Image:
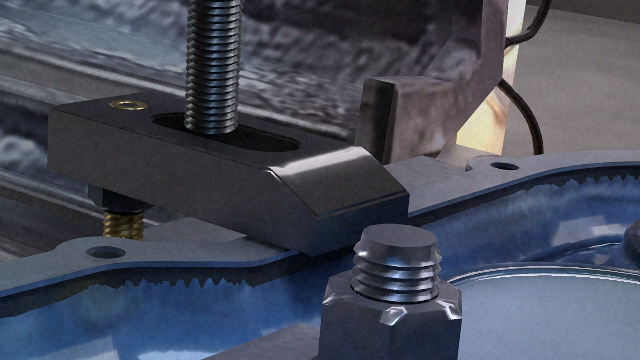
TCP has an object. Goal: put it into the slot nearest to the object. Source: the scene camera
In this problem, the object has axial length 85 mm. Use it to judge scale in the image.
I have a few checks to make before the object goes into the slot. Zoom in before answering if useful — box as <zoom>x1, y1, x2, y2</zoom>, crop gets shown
<zoom>0, 0, 340, 340</zoom>
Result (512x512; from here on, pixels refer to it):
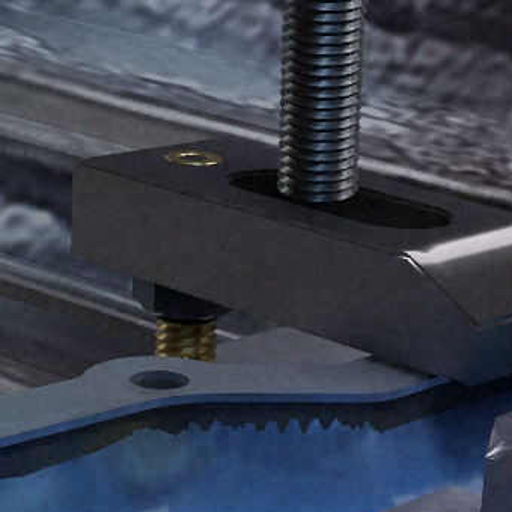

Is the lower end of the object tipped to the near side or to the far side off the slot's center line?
far side

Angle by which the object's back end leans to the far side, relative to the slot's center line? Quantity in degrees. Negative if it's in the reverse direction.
-9.0

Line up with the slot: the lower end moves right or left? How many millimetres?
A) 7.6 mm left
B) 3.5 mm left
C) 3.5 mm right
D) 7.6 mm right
C

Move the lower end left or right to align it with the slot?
right
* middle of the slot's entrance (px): (336, 198)
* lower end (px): (317, 186)
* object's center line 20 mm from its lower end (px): (321, 83)
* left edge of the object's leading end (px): (276, 184)
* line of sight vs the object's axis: 67.7°
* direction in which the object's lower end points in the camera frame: [-0.07, 0.91, 0.41]
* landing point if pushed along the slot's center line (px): (316, 196)
